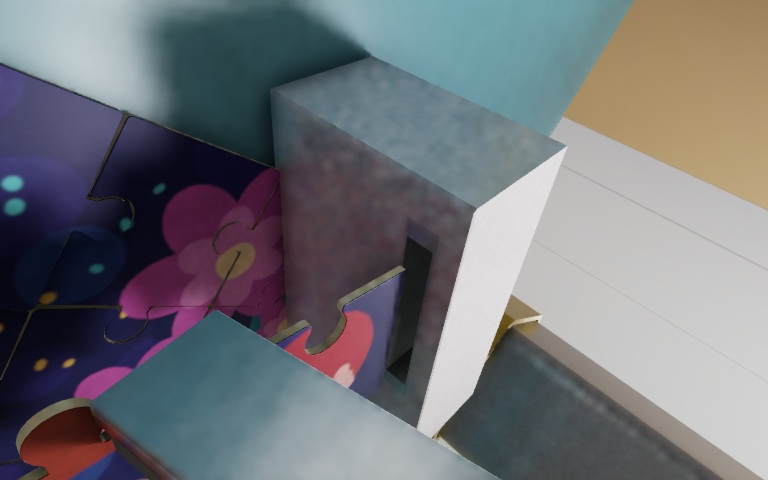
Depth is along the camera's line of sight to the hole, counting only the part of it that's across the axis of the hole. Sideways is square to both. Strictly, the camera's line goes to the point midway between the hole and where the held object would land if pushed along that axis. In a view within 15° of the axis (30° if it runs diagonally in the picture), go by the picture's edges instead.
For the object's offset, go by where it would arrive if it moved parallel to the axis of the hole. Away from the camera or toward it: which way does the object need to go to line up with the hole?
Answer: toward

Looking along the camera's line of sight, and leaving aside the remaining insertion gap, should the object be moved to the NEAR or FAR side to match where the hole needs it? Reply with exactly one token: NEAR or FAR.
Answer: NEAR

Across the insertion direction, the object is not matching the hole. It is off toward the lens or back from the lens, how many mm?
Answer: Back from the lens, 3.6 mm.

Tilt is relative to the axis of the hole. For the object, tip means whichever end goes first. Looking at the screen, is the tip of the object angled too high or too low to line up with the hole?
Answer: Too low

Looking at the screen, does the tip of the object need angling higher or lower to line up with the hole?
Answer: Higher
